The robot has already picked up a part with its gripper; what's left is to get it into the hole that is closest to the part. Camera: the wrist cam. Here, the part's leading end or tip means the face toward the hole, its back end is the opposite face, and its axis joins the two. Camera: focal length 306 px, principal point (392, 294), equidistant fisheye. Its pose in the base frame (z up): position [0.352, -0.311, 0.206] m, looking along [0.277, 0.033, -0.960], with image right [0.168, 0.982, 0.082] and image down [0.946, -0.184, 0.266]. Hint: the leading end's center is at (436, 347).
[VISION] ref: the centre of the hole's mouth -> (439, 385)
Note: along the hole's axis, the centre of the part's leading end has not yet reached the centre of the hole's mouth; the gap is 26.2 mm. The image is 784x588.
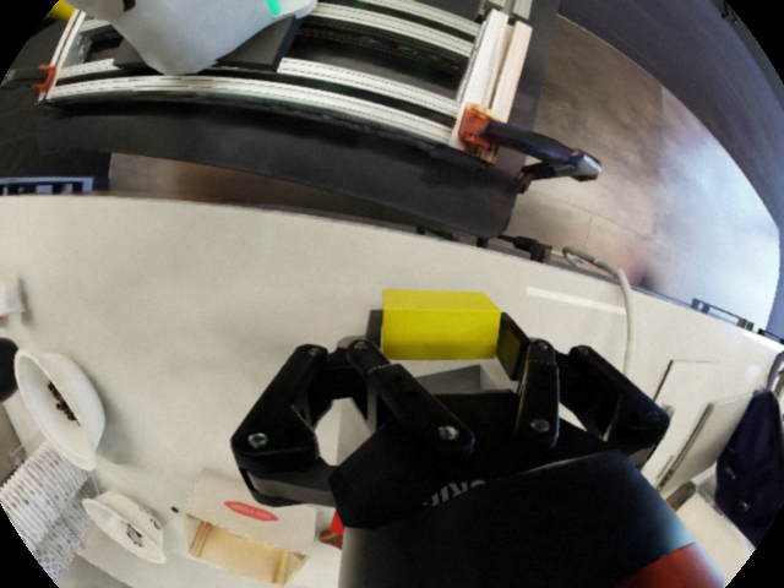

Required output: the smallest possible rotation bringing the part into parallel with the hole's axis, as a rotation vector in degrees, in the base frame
[0, -4, 10]

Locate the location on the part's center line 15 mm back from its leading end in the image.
(438, 323)

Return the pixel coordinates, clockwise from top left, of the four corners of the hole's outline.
(386, 382), (480, 363), (497, 388), (390, 410)

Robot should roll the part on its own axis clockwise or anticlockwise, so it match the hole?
anticlockwise

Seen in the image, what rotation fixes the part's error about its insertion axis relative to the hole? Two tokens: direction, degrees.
anticlockwise 4

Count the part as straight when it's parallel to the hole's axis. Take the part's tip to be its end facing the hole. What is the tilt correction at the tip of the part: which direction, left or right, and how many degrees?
Right, 11°

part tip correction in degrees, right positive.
11

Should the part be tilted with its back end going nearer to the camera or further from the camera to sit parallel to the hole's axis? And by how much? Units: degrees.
2° further

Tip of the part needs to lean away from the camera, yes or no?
No

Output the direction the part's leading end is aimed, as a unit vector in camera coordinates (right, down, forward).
[-0.04, 0.94, 0.33]

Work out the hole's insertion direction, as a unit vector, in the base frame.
[1.00, -0.02, 0.00]

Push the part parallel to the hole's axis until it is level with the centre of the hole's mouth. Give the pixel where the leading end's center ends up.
(440, 385)

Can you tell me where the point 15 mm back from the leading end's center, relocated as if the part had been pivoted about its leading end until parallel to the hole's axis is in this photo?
(433, 323)
